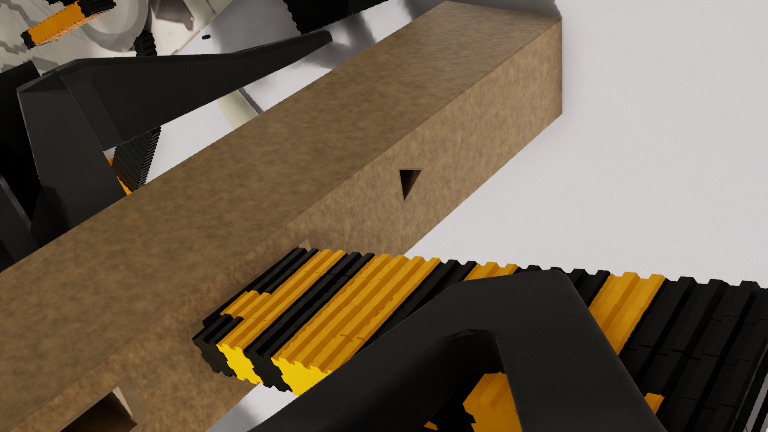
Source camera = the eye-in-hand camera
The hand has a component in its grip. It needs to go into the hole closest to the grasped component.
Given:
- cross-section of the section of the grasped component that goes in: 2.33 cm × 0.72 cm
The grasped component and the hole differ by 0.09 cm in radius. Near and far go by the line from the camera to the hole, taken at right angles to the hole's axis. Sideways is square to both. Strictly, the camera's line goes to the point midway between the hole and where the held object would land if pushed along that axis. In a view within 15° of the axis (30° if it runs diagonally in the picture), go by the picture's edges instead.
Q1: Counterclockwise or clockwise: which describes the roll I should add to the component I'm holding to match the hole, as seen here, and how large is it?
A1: Clockwise, 2°.
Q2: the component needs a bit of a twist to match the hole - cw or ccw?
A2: cw
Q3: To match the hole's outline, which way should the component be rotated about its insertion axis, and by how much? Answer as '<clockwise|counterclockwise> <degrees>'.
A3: clockwise 2
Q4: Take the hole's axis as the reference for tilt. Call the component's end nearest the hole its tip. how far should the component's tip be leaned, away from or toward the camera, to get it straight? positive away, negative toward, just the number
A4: -12°
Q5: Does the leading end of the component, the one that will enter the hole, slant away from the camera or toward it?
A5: away
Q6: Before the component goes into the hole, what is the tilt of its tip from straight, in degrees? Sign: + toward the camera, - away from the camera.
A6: -12°
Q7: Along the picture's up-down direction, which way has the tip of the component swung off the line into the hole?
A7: Downward
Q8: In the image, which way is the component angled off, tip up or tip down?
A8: Tip down
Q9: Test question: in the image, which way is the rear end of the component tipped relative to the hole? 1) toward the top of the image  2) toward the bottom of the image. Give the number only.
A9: 1
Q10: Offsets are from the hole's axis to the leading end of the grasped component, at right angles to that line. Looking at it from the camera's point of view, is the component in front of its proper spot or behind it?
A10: front
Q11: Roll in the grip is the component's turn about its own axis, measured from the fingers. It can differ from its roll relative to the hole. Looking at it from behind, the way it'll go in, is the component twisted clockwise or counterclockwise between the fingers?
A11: counterclockwise
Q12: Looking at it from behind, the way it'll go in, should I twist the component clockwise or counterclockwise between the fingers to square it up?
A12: clockwise
